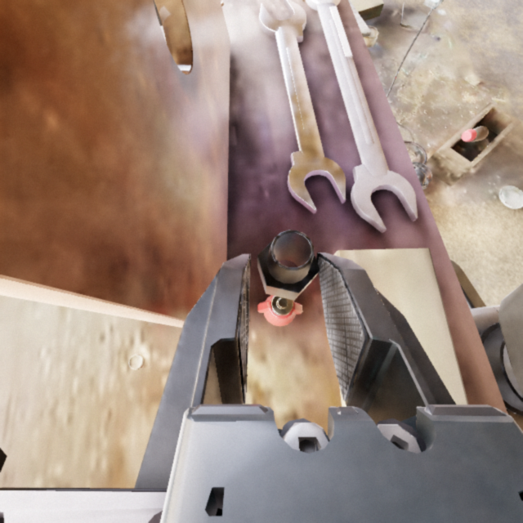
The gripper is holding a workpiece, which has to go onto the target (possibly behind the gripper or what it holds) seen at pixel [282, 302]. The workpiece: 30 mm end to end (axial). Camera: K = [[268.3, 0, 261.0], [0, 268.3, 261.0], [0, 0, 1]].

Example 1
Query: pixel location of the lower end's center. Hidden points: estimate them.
[285, 273]
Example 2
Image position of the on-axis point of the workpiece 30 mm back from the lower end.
[292, 249]
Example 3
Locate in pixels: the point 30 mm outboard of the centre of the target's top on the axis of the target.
[289, 288]
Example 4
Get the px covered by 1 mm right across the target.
2.1
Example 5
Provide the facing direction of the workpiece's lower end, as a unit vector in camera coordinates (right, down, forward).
[0.00, 0.32, 0.95]
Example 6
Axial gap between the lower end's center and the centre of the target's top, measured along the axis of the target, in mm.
Can't tell exactly from nearly end-on: roughly 5 to 19 mm. A side view would settle it.
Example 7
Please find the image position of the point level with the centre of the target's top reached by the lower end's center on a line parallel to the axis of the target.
[282, 281]
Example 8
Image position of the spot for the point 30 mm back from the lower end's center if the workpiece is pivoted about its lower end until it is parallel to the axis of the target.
[293, 249]
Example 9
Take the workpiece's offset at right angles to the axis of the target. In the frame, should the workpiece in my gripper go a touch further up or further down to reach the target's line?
down
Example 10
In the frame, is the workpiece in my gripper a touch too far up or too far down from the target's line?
up
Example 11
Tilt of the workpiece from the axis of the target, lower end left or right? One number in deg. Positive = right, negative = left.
0
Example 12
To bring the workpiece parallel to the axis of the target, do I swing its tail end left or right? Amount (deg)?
0 degrees
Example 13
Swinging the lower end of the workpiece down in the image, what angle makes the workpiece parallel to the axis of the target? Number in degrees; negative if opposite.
0
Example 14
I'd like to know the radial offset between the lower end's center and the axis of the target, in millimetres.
10.4 mm
